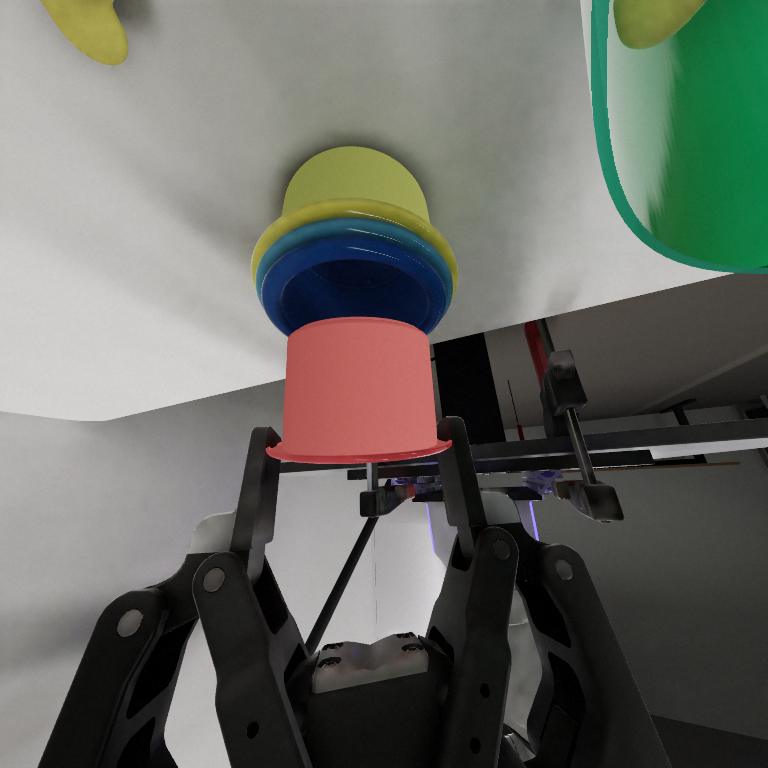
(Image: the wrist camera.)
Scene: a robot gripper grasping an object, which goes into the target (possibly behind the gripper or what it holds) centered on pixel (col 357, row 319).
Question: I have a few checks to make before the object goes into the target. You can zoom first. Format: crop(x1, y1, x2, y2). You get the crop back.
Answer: crop(250, 190, 520, 460)
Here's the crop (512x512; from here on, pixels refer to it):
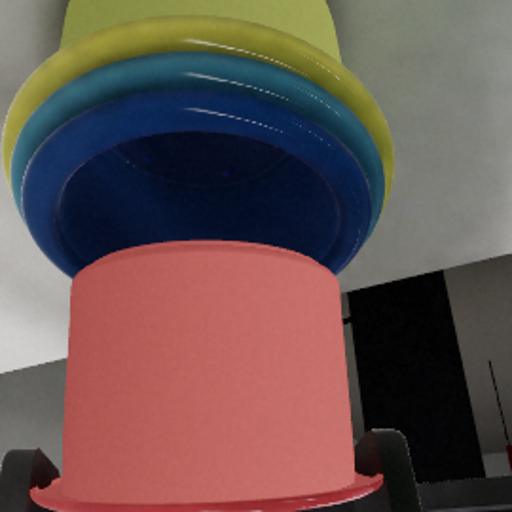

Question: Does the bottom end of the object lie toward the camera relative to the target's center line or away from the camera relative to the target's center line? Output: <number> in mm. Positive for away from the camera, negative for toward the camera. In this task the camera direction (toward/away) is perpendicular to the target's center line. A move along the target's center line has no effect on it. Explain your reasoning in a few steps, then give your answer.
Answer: Leading end at x=208, y=282, target at x=203, y=245
Gap along the axis ≈ 9.1 mm
Pushed straight in, it lands at x=207, y=247
Its miss has a component of 2.2 px away from the camera
Scale that way ≈ 2.62 px/mm
Offset = 2.2 / 2.62 = 0.8 mm
So: +0.8

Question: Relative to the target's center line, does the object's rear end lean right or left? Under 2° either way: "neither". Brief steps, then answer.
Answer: Leading end at x=208, y=282
30 mm back along its center line: x=210, y=421
If it were straight, that would be at x=209, y=416
The difference has a component of 1.2 px right
At about 4.94 px/mm, that's 1.2 / 4.94 = 0.2 mm
Its rear end leans asin(0.2 / 30) = 0° that way
So: neither

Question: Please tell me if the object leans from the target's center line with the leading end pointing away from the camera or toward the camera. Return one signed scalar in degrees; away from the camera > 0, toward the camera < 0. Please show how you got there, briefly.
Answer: If it were straight, the object would be seen about 59° from end-on
It's seen about 74° from end-on
Its rear end leans 74 - 59 = 15° away from the camera, so its leading end points toward the camera
So: -15

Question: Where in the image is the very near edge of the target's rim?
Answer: x=201, y=132

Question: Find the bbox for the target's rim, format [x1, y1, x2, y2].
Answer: [53, 133, 344, 309]

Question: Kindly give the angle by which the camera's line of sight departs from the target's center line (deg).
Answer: 55°

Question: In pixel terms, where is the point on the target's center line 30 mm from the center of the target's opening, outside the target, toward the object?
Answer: x=204, y=371
